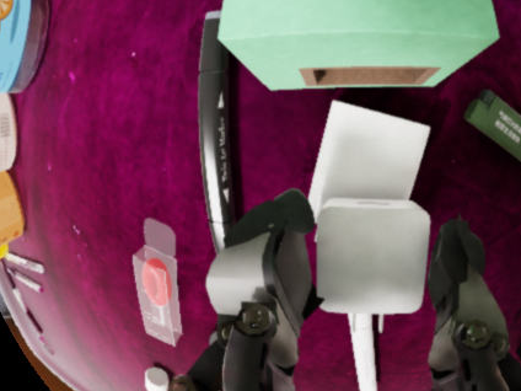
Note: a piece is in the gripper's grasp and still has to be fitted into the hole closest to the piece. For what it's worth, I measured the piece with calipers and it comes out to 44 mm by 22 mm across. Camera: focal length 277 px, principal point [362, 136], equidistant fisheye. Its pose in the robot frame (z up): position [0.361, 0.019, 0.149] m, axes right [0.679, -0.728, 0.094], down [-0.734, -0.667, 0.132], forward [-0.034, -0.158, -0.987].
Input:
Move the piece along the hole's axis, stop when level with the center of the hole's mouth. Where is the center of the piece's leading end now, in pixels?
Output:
[368, 77]

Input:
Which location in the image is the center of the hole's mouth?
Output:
[368, 76]

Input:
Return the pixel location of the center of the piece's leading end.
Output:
[373, 203]

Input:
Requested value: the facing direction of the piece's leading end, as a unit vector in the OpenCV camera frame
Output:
[0.04, -1.00, 0.07]

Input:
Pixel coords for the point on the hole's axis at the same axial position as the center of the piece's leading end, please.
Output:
[373, 204]

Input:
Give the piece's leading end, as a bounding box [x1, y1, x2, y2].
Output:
[321, 197, 427, 208]

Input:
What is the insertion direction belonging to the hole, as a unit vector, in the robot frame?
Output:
[0.70, 0.68, -0.20]

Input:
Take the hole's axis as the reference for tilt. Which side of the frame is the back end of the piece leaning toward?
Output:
Left

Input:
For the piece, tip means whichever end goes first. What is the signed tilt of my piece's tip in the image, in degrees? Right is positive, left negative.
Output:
5°

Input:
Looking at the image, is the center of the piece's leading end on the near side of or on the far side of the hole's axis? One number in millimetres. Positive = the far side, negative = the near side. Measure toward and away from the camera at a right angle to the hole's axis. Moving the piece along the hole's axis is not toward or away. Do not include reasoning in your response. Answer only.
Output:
2

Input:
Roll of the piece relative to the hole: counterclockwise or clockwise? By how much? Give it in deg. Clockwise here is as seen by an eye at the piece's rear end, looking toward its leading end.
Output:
counterclockwise, 4 degrees

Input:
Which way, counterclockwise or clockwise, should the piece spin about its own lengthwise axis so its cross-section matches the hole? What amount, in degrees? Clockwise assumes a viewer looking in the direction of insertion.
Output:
clockwise, 4 degrees

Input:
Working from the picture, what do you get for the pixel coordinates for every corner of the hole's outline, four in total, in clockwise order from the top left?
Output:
[312, 69], [427, 68], [413, 83], [317, 84]

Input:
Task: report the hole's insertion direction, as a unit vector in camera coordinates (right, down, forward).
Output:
[-0.04, -1.00, 0.06]

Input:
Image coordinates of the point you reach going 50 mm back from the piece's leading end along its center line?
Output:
[368, 307]

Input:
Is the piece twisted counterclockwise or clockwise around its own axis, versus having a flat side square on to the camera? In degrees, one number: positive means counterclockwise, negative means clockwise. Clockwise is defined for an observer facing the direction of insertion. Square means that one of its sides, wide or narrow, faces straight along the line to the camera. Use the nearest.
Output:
-4

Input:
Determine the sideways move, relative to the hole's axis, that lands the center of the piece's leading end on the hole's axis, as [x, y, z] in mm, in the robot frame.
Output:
[0.1, 0.4, 1.7]

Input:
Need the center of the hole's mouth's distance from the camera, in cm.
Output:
11.8 cm
